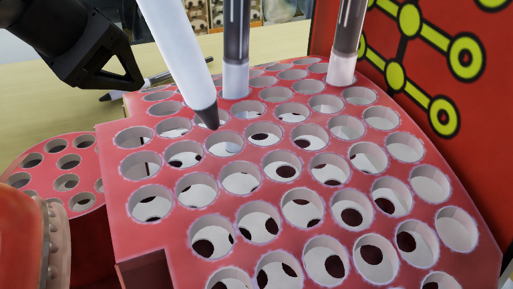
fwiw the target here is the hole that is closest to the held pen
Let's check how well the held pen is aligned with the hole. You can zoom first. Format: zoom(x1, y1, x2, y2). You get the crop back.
zoom(150, 20, 310, 180)
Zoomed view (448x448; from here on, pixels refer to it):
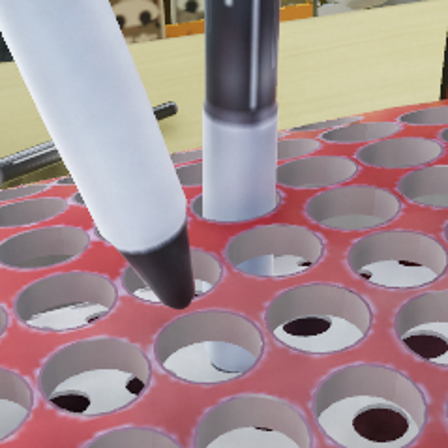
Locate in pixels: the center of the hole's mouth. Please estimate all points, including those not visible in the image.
(210, 346)
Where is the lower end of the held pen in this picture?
(182, 303)
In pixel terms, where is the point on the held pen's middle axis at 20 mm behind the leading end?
(121, 166)
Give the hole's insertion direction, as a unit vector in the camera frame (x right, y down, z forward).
[-0.01, 0.75, 0.66]
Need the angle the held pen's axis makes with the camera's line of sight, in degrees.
53°
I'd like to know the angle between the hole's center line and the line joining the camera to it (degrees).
49°
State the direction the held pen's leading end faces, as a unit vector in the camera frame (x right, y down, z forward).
[0.26, 0.70, 0.66]
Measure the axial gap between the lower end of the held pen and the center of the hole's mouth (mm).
8 mm
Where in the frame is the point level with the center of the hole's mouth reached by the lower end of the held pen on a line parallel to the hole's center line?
(185, 352)
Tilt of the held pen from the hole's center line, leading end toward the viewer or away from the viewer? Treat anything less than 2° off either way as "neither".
neither
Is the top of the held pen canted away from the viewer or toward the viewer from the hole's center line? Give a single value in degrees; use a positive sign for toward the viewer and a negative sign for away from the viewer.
0
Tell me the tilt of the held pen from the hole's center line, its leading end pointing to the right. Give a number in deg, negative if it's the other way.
16
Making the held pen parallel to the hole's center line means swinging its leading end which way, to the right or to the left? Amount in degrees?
left, 16°
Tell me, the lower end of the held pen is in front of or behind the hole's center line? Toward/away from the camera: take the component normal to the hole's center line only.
in front
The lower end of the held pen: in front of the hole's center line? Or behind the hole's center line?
in front
